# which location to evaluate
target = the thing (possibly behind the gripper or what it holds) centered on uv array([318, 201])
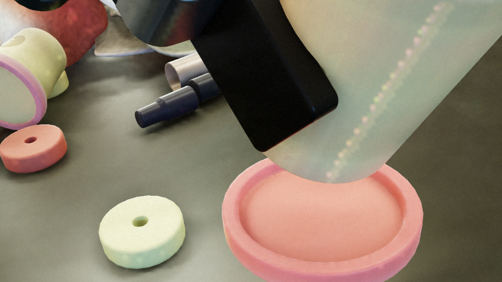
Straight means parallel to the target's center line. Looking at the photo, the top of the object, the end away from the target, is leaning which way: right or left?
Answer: right

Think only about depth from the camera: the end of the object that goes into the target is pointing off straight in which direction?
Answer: Away from the camera
